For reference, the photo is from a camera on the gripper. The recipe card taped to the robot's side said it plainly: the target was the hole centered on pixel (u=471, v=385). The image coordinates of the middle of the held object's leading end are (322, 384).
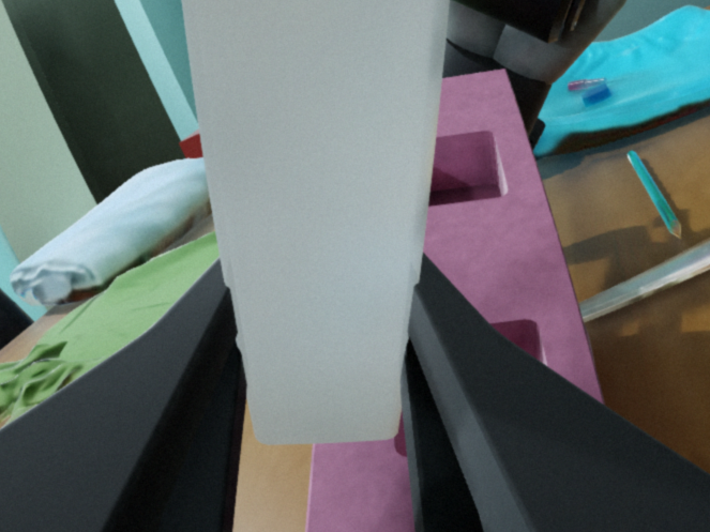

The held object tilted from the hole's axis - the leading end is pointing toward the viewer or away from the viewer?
away
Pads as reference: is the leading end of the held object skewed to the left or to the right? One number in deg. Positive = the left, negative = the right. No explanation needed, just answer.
-1
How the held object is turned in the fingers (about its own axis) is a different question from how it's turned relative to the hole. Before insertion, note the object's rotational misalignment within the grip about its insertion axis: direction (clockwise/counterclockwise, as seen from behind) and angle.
Counterclockwise, 4°
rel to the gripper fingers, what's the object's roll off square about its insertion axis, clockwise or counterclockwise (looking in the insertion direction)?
counterclockwise
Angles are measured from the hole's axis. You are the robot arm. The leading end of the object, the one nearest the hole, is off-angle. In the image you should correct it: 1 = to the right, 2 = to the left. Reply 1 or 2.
1
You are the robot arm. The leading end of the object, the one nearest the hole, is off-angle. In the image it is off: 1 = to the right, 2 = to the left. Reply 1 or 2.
2
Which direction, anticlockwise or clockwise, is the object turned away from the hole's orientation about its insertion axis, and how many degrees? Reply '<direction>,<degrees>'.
anticlockwise,7
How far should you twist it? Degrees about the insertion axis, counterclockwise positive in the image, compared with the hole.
-7
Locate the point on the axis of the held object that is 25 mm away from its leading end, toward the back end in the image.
(319, 310)
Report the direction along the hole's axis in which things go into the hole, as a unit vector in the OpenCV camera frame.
[0.20, 0.85, 0.48]
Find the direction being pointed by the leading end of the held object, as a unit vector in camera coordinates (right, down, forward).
[0.00, 0.83, 0.56]
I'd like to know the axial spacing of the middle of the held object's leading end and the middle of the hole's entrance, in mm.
11.6
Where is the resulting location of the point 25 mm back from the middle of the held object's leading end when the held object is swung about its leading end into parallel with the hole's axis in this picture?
(291, 303)
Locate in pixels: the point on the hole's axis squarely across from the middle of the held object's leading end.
(467, 352)
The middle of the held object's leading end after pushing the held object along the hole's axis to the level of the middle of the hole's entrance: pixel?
(334, 415)
